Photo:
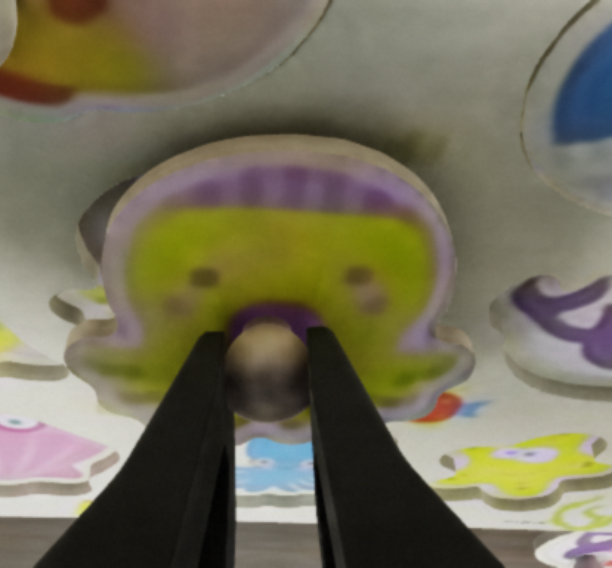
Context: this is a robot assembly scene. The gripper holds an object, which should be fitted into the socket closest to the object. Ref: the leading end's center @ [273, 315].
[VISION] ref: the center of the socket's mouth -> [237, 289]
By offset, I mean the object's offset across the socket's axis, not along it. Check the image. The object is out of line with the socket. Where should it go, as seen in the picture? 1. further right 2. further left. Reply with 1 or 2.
2
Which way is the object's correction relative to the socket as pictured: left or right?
Left
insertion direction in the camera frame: [-0.01, -0.84, 0.54]
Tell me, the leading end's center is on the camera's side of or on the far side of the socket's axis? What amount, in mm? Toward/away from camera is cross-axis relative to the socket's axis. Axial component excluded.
11 mm to the camera's side
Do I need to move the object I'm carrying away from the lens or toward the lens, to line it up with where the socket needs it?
I need to move it away from the lens.
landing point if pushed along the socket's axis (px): [271, 250]
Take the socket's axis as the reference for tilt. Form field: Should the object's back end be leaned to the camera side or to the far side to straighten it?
The back end should be leaned 14° to the far side.
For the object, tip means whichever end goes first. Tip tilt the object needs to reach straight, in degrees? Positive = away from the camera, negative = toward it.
-14°
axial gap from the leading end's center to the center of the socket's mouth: 11 mm
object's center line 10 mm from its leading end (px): [274, 368]
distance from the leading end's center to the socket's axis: 12 mm
